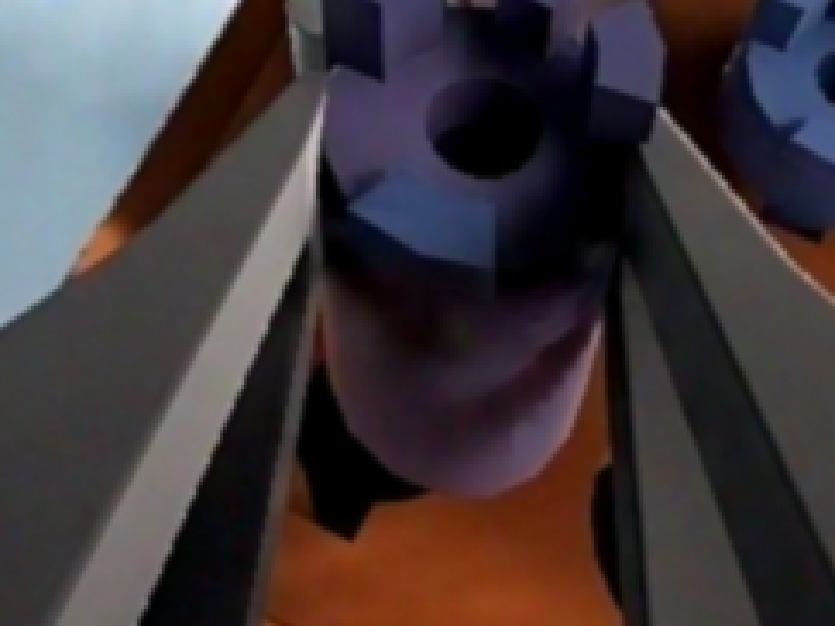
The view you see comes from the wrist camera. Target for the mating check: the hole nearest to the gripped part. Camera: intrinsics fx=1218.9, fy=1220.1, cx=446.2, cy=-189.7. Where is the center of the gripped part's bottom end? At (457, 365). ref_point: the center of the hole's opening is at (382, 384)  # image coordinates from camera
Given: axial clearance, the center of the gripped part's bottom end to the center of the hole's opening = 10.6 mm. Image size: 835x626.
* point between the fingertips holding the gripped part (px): (470, 133)
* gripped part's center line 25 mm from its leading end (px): (464, 264)
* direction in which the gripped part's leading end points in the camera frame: [-0.02, 0.72, 0.69]
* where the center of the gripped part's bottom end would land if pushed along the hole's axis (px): (453, 389)
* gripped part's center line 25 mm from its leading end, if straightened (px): (467, 295)
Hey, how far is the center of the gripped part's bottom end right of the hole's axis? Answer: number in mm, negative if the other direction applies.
9
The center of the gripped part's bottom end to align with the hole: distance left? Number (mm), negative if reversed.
9
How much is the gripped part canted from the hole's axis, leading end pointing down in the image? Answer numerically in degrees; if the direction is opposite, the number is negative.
7
